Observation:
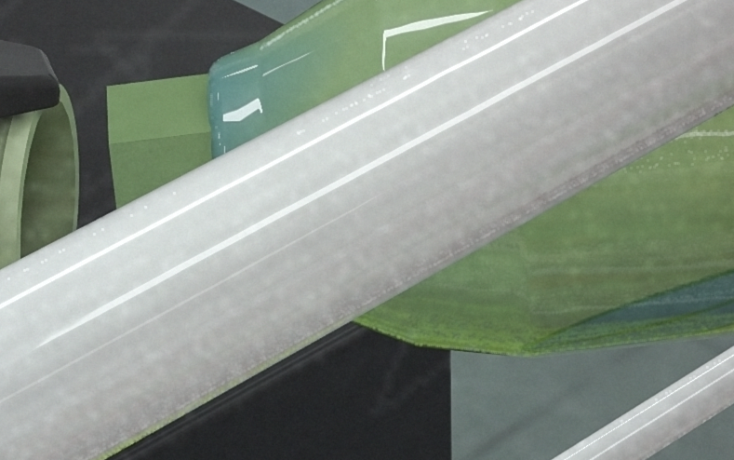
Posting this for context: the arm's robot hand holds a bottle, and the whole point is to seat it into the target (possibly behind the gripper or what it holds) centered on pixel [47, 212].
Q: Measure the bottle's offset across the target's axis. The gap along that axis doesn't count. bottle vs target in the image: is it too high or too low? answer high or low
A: high
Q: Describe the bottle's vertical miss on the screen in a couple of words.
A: Too far up
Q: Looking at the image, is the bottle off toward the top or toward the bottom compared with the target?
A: It's off toward the top of the image.
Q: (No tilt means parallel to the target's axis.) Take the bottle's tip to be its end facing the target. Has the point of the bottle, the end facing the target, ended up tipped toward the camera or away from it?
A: Toward the camera
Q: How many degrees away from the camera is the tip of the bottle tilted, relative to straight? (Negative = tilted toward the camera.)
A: -7°
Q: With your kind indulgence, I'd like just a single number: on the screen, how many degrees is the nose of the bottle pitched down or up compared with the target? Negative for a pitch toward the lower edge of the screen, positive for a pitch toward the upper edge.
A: -11°
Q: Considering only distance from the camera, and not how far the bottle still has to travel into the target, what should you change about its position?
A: Move it farther from the camera
